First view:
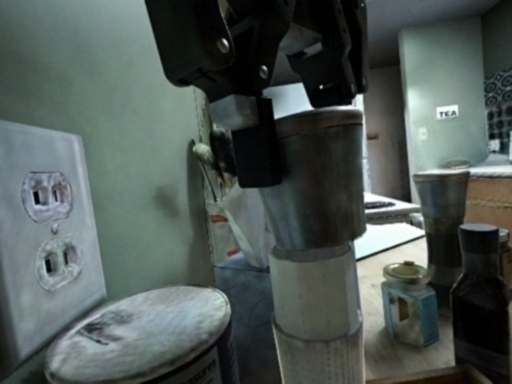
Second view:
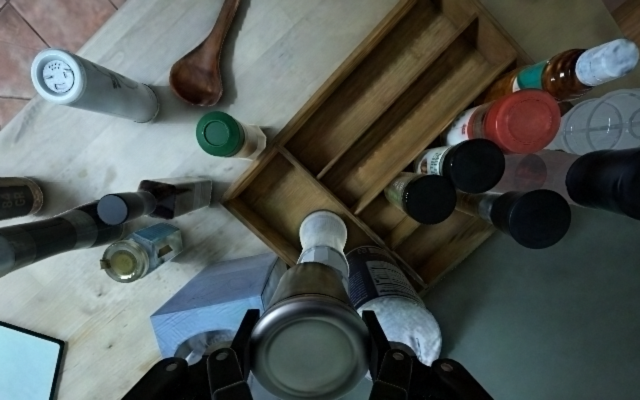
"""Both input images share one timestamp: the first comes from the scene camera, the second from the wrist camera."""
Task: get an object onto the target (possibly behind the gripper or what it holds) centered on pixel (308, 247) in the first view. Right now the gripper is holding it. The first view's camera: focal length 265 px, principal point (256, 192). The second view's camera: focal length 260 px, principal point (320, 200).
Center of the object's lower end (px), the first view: (319, 235)
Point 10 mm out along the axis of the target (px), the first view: (306, 229)
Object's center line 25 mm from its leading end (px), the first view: (310, 190)
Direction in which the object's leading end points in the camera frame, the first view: [0.21, 0.98, 0.05]
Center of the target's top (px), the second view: (322, 291)
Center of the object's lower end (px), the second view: (310, 291)
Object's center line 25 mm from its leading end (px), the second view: (310, 313)
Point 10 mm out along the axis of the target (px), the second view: (321, 298)
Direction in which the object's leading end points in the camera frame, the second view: [-0.03, -0.22, 0.98]
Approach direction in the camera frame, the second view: [0.02, -0.14, 0.99]
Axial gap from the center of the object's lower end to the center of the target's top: 5 mm
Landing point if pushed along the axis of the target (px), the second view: (311, 288)
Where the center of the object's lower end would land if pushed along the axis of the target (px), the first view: (320, 244)
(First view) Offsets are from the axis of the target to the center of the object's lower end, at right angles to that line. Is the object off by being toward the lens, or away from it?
Away from the lens, 6 mm.
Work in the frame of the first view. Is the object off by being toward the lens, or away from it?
Away from the lens, 6 mm.
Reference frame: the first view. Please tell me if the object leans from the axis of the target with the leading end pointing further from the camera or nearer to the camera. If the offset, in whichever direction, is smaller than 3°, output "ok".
ok
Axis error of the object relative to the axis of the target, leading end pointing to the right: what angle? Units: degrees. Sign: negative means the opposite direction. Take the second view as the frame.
-3
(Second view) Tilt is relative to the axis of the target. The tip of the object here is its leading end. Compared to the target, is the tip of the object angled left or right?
Left.
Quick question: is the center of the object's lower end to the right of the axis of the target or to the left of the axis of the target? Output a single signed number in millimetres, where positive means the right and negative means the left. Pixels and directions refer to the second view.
-8
